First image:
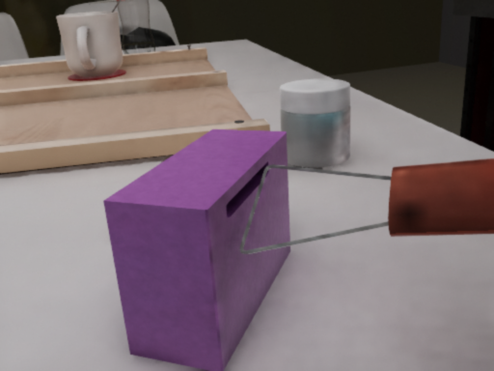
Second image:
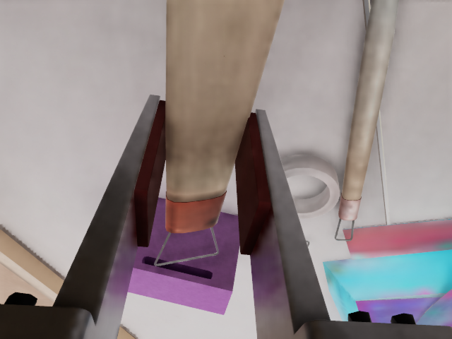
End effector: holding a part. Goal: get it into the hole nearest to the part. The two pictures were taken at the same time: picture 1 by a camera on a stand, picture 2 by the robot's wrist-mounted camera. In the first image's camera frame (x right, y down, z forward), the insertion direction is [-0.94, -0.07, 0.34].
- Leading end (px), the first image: (252, 206)
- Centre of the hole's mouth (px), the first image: (249, 187)
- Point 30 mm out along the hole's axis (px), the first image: (332, 193)
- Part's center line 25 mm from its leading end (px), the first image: (320, 202)
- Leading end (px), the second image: (187, 259)
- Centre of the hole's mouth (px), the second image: (177, 267)
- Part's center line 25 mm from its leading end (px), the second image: (189, 243)
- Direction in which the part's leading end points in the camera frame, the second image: [-0.16, 0.61, 0.78]
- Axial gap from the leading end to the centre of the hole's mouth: 2.4 mm
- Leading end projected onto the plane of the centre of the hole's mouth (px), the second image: (186, 261)
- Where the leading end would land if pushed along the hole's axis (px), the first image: (246, 206)

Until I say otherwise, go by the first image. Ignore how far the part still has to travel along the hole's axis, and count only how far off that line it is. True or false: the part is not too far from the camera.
True

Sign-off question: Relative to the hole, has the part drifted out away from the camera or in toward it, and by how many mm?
In toward the camera, 2.3 mm

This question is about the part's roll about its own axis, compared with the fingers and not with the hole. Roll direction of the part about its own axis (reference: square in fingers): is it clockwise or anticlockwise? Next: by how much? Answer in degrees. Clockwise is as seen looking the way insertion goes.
15 degrees anticlockwise

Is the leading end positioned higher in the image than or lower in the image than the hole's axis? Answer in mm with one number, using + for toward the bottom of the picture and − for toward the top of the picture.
+6.7

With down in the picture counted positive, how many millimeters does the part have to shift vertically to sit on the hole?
-6.7 mm

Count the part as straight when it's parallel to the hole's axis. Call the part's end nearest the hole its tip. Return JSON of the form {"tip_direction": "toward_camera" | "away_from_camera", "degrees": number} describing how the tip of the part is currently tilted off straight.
{"tip_direction": "away_from_camera", "degrees": 6}

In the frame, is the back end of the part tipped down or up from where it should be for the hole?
up

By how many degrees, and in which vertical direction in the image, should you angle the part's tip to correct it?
7° up

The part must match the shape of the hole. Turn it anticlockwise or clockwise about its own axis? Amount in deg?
26 degrees clockwise

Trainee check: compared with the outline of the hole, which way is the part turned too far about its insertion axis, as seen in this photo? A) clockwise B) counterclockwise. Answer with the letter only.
B

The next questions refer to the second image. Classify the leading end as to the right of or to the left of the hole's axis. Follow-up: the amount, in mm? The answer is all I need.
5.6 mm right

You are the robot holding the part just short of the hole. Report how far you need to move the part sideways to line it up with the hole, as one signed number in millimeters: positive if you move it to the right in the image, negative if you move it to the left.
-5.6 mm
